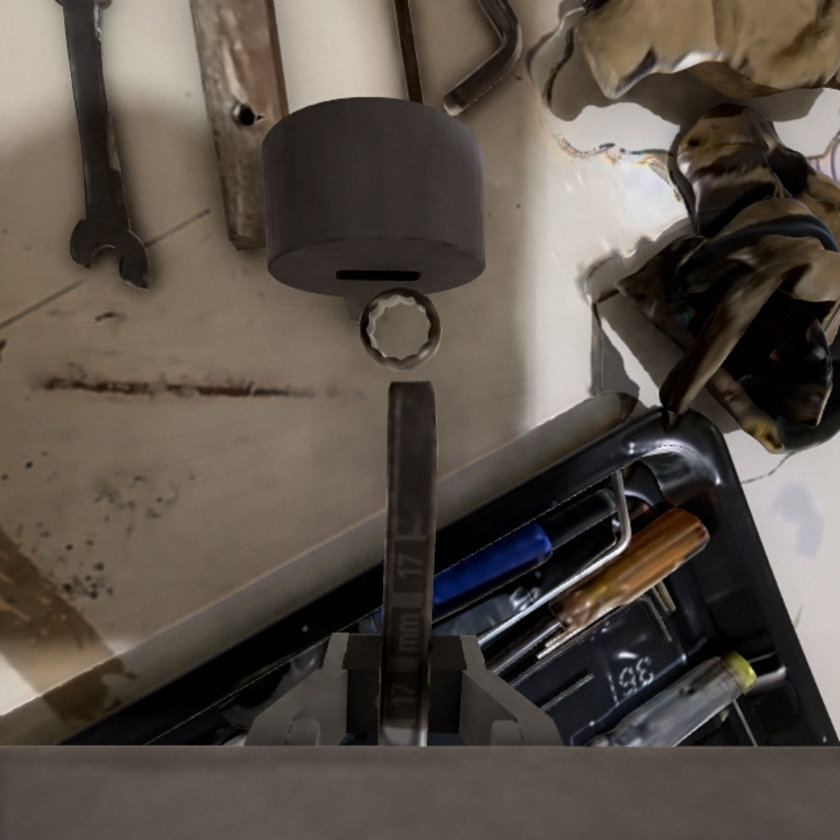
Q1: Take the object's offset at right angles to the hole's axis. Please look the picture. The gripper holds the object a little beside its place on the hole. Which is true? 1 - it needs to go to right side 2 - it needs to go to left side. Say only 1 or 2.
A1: 2

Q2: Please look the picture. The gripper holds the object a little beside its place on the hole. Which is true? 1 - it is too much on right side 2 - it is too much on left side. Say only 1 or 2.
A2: 1

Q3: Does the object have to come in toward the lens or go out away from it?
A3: out

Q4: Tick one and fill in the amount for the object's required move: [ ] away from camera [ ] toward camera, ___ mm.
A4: Away from camera, 5 mm

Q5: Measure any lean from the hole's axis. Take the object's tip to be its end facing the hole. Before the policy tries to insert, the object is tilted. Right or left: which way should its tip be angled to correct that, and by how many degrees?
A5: Left, 4 degrees
